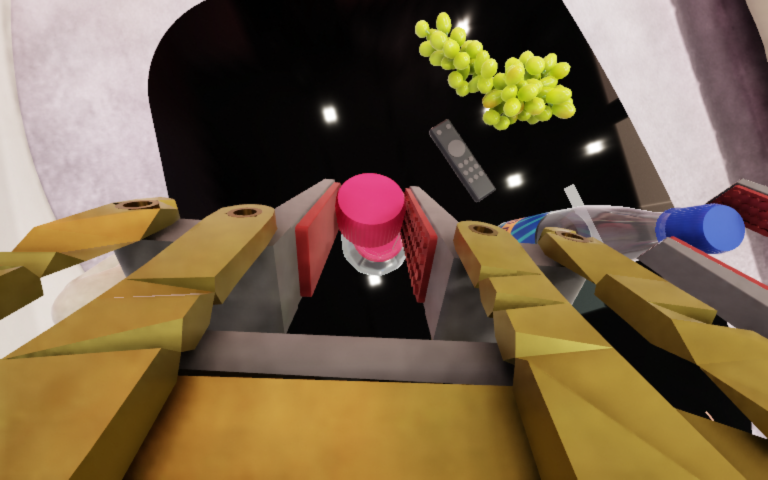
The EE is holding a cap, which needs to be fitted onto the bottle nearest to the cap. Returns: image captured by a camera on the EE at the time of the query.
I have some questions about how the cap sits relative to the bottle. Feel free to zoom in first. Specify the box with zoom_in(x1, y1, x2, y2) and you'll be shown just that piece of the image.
zoom_in(290, 160, 430, 300)
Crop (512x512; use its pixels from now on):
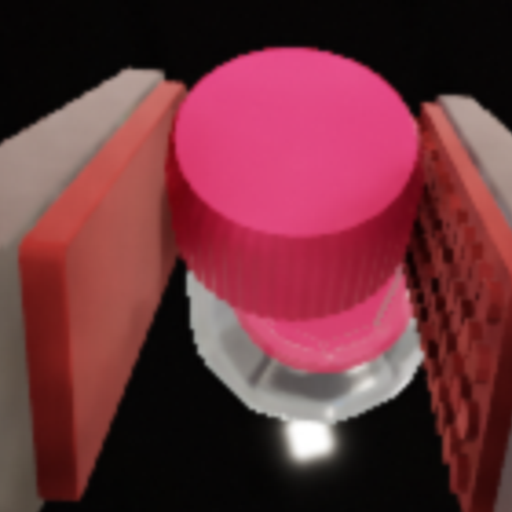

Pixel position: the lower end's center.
[293, 217]

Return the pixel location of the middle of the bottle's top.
[328, 267]

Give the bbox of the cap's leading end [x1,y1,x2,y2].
[173, 126, 409, 321]

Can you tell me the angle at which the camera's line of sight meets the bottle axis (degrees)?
5.4 degrees

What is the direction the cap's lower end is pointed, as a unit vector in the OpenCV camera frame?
[-0.08, 0.50, 0.86]

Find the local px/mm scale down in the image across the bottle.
6.9

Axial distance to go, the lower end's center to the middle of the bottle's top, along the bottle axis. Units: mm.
Unclear from nearly end-on: about 11 to 24 mm. A look from the side would settle it.

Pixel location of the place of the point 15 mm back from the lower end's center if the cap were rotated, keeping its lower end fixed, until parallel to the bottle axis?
[292, 197]

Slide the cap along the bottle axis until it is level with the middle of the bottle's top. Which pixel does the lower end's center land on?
[293, 231]

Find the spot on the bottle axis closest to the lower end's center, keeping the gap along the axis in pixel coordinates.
[332, 258]

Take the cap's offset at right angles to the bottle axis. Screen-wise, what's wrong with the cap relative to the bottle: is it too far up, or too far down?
It's too far up on the screen.

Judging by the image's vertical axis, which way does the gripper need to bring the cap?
Down

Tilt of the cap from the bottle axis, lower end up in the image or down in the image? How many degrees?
Down, 26.6 degrees

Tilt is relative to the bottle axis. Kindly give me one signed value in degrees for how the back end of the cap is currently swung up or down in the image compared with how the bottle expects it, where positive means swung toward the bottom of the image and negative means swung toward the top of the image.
-26.6°
